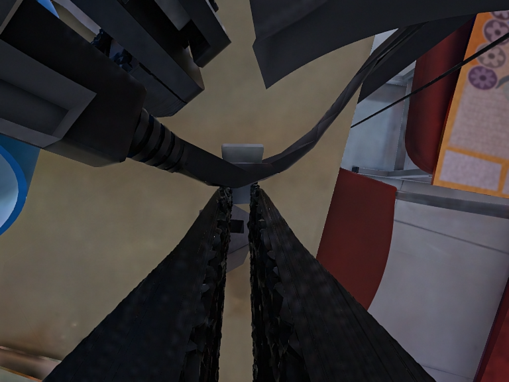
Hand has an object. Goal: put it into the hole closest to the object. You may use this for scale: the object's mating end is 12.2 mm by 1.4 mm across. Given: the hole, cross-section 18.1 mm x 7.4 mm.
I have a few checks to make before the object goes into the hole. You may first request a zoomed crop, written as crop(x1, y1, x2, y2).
crop(200, 110, 350, 260)
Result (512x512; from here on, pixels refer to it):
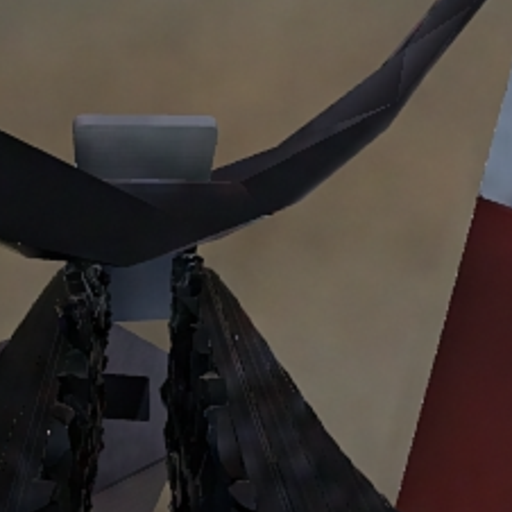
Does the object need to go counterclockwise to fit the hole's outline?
No
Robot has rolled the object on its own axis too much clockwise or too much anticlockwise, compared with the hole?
anticlockwise
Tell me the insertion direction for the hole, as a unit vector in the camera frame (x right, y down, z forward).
[-0.21, 0.64, 0.74]
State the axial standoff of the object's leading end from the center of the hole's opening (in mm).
19
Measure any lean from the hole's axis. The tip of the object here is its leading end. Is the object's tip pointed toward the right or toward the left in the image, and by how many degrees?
Toward the right, 6°
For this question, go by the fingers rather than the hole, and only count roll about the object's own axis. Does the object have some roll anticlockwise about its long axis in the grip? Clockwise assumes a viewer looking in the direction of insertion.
Yes
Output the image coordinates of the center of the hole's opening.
[86, 394]
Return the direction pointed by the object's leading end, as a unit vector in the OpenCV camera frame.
[-0.10, 0.58, 0.81]
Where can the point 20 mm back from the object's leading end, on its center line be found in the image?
[142, 207]
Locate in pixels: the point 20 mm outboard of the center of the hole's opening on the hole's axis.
[102, 308]
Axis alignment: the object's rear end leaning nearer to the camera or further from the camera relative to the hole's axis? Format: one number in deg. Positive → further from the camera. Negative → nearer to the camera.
-6
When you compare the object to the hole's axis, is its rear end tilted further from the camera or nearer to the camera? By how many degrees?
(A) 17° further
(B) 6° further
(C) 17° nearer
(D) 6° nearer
D
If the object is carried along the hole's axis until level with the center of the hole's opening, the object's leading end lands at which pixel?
[115, 394]
